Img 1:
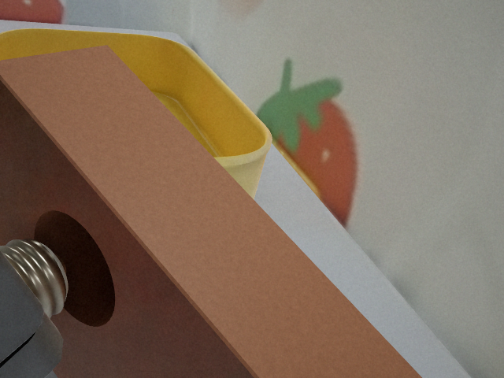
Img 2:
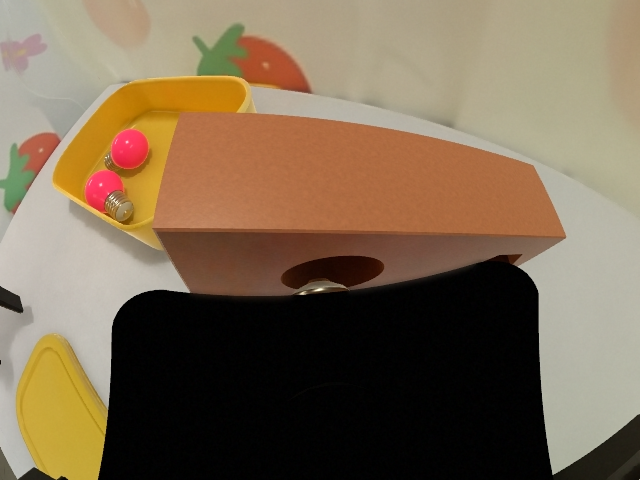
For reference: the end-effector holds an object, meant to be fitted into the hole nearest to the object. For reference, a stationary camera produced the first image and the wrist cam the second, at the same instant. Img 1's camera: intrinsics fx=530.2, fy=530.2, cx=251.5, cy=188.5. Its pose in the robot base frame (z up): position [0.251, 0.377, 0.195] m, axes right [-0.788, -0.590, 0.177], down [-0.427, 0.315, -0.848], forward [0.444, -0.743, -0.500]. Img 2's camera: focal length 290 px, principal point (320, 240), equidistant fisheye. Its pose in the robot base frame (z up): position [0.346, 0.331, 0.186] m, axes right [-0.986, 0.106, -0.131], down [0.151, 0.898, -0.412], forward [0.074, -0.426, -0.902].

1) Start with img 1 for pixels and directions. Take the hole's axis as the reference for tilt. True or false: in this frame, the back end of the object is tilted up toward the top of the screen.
False
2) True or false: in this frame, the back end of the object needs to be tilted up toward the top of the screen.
True
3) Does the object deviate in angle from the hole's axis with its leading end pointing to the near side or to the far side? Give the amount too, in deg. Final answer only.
near side, 2°
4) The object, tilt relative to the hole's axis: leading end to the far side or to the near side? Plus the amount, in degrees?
near side, 2°
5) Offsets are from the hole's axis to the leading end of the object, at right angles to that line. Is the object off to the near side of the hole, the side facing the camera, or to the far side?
far
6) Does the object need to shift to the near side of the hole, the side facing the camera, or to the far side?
near
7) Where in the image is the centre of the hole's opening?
(72, 269)
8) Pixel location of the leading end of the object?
(60, 263)
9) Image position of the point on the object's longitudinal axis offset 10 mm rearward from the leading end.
(30, 279)
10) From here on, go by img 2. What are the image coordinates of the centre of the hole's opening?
(332, 276)
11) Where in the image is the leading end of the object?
(318, 279)
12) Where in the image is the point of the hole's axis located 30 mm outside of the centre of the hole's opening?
(343, 361)
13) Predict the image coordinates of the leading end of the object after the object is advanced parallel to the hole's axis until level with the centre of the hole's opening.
(318, 279)
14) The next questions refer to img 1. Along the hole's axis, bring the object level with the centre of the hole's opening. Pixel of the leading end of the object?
(60, 263)
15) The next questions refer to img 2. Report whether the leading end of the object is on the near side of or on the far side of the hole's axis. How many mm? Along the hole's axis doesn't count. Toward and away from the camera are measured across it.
far side, 1.6 mm
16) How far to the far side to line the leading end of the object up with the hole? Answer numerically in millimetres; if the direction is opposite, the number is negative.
-1.6
